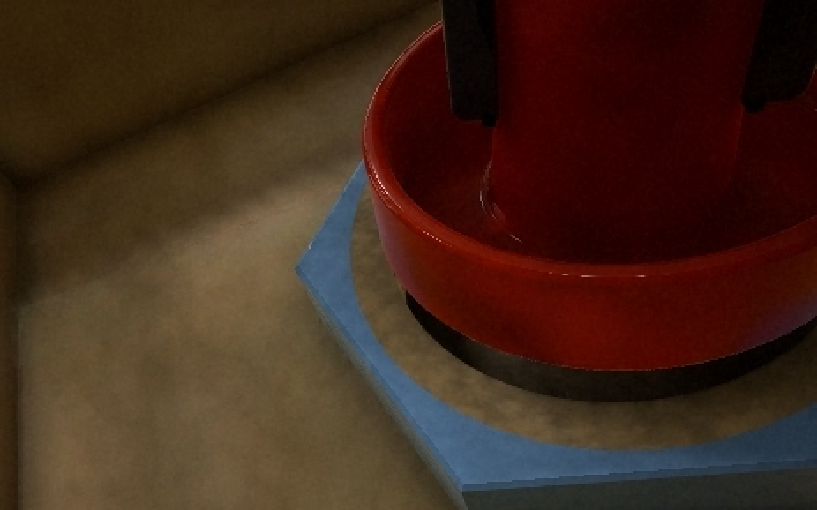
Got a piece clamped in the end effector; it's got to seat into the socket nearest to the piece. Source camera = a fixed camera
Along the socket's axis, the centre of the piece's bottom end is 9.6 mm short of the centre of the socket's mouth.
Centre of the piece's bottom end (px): (602, 190)
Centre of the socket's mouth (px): (599, 211)
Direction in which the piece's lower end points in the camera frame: [0.30, 0.58, 0.76]
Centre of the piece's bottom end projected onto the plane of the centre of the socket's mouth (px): (600, 225)
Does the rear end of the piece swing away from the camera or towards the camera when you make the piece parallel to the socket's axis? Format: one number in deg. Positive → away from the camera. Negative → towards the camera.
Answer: -7
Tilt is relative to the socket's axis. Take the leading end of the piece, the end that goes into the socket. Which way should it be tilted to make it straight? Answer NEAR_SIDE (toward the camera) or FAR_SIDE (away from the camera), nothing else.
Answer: FAR_SIDE
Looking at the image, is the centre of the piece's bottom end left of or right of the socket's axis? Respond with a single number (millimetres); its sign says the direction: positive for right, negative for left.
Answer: 0
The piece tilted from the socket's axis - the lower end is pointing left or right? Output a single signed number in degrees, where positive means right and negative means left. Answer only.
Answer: -1
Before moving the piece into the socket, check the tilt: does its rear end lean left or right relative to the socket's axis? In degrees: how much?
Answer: Right, 1°
